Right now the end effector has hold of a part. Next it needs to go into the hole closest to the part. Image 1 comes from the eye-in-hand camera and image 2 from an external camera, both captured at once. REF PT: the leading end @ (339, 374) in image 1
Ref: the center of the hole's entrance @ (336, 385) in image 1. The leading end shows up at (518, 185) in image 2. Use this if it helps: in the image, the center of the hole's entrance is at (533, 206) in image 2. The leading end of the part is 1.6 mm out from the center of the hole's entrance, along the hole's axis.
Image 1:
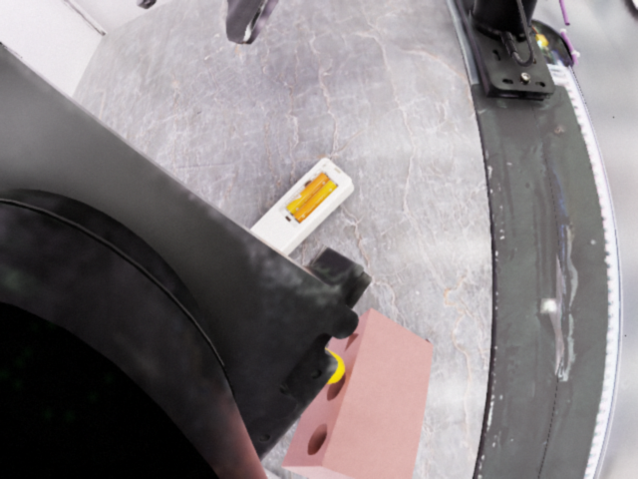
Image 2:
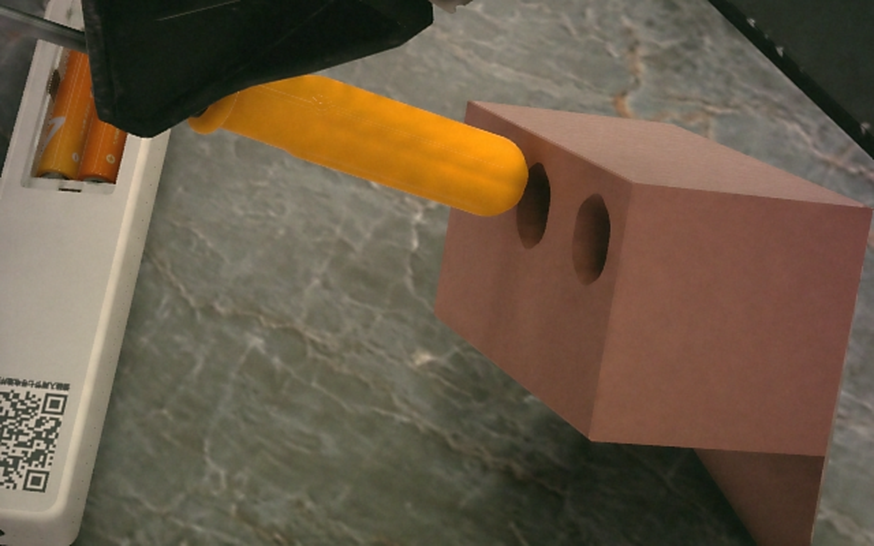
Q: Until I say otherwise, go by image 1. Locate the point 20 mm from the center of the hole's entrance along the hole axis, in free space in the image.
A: (304, 369)
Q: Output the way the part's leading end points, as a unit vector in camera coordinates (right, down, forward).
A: [0.76, 0.59, 0.29]
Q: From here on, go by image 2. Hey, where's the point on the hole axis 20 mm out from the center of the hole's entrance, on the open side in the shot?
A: (442, 196)
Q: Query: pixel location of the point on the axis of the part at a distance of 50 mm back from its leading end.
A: (308, 116)
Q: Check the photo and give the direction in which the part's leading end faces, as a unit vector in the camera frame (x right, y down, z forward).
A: [0.85, 0.26, 0.46]
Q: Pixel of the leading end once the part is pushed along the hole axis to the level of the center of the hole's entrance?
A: (525, 186)
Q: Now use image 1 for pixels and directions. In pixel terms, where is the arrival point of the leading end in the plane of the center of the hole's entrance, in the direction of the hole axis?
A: (341, 375)
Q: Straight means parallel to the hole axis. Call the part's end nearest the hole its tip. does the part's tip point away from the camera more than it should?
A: yes
